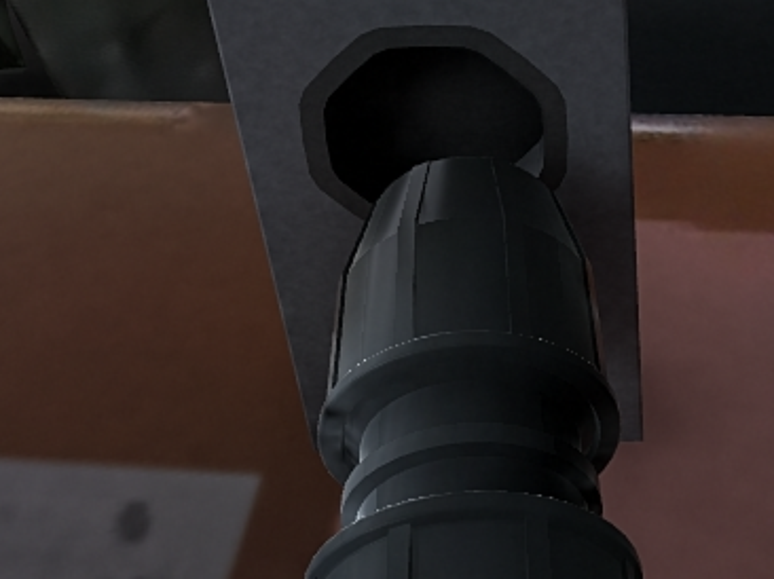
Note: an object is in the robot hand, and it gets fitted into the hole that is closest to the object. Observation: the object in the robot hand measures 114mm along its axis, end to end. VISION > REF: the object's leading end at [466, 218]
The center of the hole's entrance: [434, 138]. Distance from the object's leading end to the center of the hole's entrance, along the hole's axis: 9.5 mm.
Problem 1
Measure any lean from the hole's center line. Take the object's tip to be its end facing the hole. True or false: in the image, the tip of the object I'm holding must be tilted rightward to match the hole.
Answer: True
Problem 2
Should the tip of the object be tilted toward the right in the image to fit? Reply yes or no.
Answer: yes
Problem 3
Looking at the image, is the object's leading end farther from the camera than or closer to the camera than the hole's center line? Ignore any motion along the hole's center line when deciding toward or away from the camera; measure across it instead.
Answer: farther
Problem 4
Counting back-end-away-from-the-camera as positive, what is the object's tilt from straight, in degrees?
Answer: 6 degrees
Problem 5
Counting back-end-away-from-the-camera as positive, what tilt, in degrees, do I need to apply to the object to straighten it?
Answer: -6 degrees
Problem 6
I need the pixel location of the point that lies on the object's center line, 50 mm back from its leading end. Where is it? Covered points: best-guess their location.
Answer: [471, 465]
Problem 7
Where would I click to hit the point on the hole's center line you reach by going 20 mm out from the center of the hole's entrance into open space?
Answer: [423, 208]
